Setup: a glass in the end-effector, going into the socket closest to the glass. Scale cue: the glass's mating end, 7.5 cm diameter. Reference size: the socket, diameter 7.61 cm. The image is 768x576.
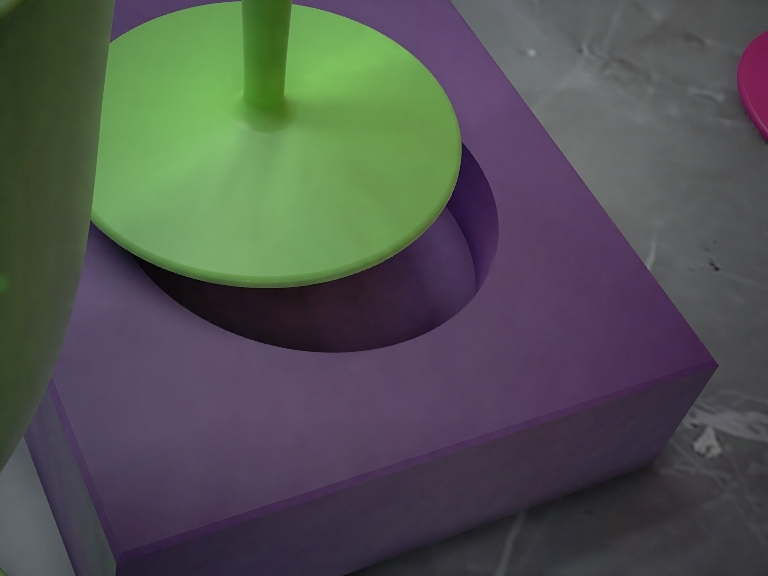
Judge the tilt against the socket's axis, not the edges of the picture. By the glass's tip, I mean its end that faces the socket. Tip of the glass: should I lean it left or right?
Left.
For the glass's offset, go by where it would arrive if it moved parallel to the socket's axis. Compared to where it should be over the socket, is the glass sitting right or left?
left
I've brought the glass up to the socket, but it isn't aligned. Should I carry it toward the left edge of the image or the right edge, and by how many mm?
The right edge, 11.0 mm
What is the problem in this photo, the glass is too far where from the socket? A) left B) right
A
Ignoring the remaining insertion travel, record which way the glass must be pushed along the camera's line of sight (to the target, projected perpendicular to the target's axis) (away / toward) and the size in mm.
Toward, 1.4 mm
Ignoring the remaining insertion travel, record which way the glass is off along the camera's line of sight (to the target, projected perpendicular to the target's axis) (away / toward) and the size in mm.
Away, 1.4 mm
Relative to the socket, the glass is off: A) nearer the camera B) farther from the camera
B
